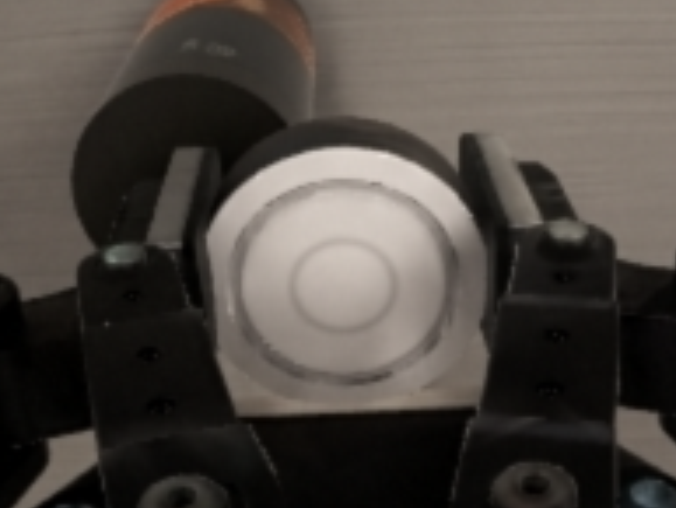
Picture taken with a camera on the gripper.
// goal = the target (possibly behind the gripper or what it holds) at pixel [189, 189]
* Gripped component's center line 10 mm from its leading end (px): (343,278)
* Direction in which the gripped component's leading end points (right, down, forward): [0.02, -0.46, 0.89]
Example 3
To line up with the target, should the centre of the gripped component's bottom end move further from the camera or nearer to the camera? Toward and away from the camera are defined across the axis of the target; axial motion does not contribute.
Further
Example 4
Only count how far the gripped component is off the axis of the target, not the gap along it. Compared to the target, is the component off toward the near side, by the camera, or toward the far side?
Toward the near side, 4.1 mm.
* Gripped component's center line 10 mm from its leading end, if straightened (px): (343,278)
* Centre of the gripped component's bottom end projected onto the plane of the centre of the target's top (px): (341,186)
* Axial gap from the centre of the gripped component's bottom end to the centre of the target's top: 22.6 mm
